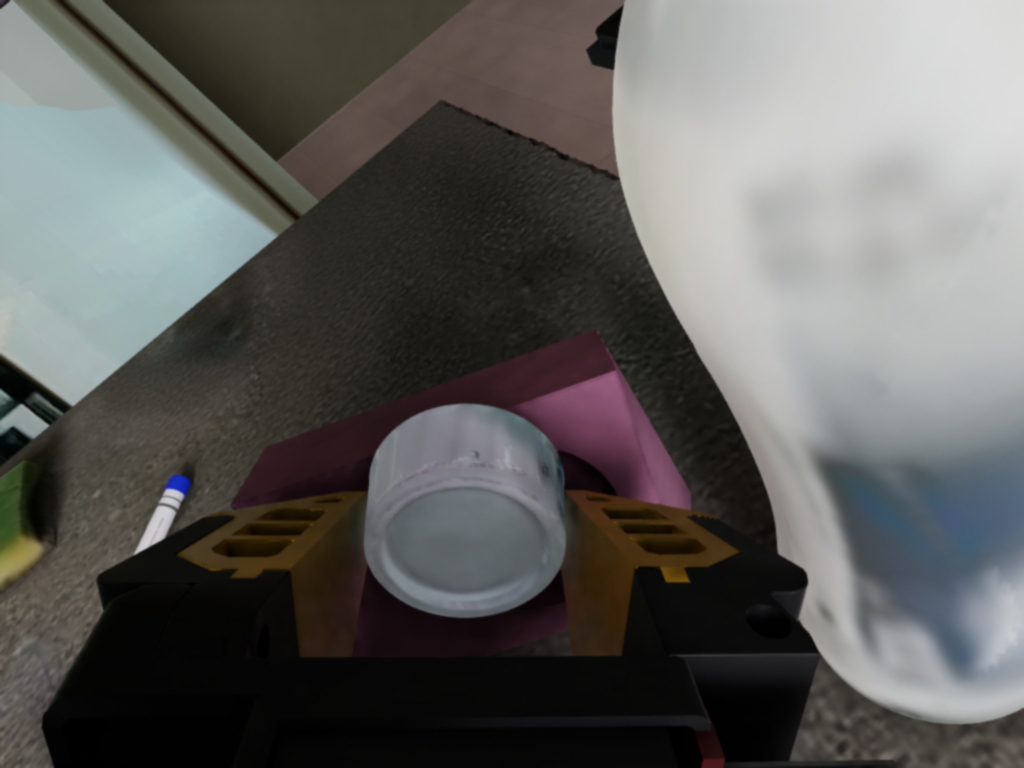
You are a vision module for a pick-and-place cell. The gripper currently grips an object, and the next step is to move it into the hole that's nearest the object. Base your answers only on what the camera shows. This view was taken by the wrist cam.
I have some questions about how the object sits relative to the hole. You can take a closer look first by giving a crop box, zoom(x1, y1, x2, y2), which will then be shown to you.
zoom(150, 230, 680, 760)
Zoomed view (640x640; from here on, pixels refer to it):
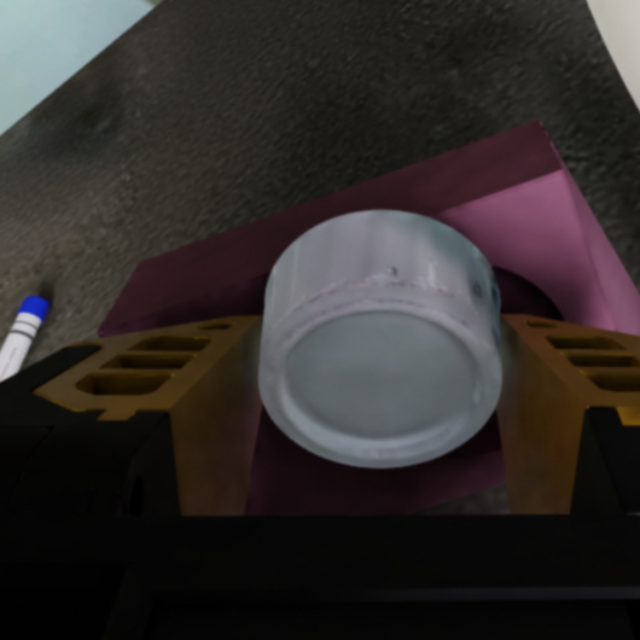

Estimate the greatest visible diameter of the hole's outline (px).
233

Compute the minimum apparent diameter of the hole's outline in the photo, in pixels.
195

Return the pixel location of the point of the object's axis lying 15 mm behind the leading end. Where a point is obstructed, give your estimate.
(381,358)

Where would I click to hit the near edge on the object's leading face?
(376,207)

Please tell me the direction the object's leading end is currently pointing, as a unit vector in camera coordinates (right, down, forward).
[-0.03, -0.53, 0.85]

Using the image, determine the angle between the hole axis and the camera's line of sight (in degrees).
35

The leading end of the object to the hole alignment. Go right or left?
right

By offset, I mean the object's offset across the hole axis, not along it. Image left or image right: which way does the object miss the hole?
Image left

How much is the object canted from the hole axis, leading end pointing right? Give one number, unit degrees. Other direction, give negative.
+1

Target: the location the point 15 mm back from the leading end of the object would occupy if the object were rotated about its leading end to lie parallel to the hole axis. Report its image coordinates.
(381,348)

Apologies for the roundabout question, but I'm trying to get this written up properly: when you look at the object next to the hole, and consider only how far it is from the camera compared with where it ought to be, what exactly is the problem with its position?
It's too close to the camera

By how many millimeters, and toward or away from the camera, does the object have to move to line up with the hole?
19.5 mm away from the camera.

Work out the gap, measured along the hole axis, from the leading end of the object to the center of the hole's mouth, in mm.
6.8

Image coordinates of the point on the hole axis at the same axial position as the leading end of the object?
(458,384)

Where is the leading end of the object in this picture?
(383,305)

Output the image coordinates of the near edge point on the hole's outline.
(454,261)

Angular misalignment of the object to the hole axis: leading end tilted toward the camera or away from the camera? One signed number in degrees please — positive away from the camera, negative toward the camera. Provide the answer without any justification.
-9

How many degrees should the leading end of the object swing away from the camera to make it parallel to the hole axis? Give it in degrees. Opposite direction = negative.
+9

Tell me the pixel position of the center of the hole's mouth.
(456,364)

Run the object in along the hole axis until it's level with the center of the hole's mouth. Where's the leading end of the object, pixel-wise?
(384,288)
